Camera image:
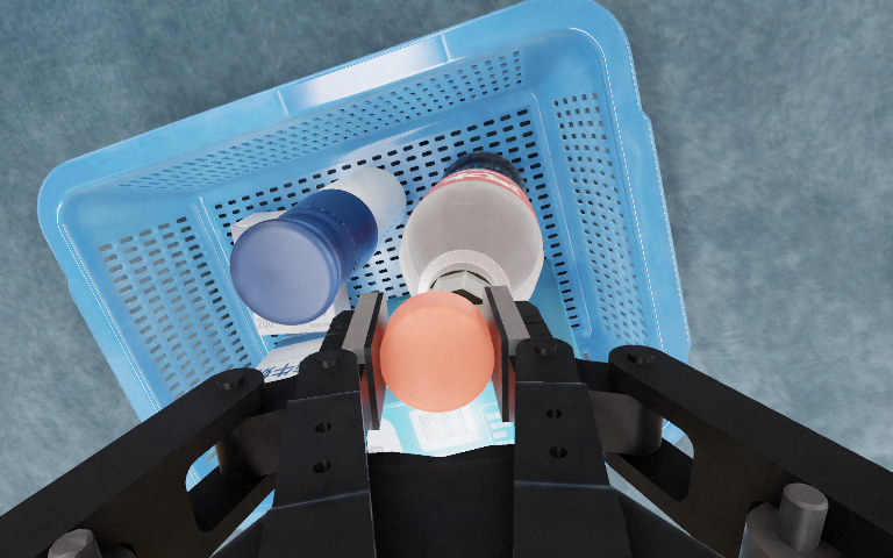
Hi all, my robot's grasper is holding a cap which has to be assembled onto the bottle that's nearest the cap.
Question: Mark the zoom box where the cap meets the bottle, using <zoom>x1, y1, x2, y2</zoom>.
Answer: <zoom>360, 210, 520, 370</zoom>
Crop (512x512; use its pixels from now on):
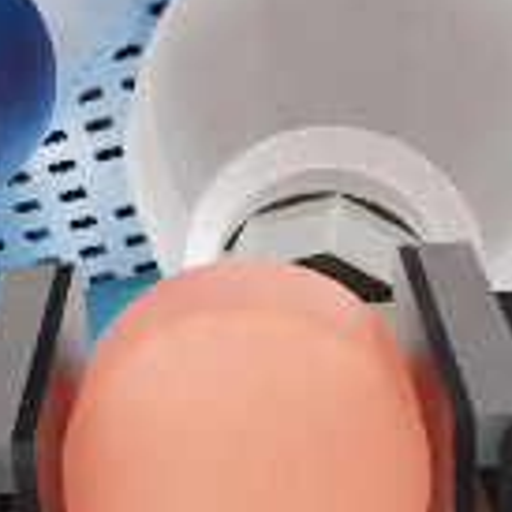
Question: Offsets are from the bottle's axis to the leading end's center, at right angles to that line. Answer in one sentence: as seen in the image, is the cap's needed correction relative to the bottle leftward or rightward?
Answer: Its needed correction is rightward.
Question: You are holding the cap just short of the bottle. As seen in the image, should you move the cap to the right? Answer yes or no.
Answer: Yes
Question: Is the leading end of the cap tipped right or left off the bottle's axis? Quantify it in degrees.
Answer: Left, 5°
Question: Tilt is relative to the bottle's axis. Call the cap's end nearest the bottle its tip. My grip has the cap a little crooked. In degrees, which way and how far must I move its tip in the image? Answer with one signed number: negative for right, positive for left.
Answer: -5°
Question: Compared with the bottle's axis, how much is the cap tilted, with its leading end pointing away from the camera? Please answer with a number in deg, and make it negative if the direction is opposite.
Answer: 7
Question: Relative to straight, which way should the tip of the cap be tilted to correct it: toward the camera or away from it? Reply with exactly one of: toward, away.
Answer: toward
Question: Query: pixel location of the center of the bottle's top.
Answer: [315, 355]
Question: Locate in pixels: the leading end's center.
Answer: [247, 414]
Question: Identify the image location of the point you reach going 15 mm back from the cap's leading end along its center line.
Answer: [246, 480]
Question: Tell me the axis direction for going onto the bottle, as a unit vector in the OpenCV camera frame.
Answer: [0.10, -0.33, 0.94]
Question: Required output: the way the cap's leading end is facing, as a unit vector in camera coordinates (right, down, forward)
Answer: [-0.01, -0.24, 0.97]
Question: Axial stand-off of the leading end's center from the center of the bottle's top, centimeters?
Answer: 1.44 cm
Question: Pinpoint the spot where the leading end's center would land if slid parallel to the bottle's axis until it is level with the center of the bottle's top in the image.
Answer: [264, 348]
